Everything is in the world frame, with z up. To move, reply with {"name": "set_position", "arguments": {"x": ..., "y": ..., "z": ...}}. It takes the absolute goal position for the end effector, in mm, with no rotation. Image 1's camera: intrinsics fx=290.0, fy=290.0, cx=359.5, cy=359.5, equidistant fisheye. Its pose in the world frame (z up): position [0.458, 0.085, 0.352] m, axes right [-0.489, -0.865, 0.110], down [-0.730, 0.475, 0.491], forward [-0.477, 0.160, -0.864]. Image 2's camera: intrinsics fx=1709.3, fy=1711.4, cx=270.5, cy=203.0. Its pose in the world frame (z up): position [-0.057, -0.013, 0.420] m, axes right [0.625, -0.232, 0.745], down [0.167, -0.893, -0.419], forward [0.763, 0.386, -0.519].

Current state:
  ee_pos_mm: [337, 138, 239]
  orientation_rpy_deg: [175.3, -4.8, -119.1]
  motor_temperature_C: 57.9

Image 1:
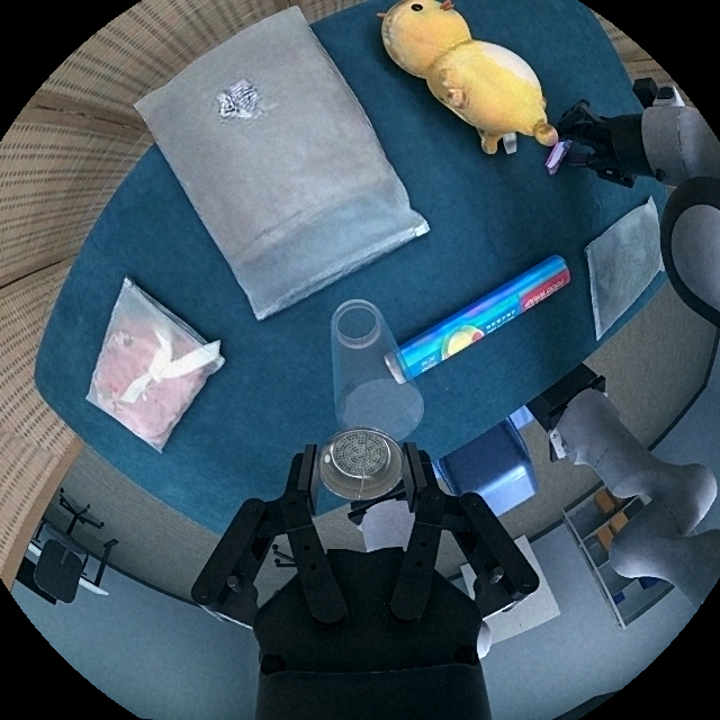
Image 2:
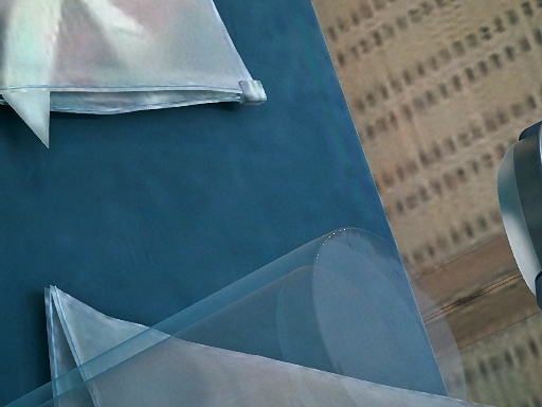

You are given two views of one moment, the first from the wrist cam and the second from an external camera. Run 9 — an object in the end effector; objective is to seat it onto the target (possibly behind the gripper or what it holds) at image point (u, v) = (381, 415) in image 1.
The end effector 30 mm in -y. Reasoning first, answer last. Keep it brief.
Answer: Now at [337, 138, 239]
Move by [0, -30, 0]
x: 337 + 0 = 337
y: 138 - 30 = 108
z: 239 + 0 = 239
So: {"name": "set_position", "arguments": {"x": 337, "y": 108, "z": 239}}
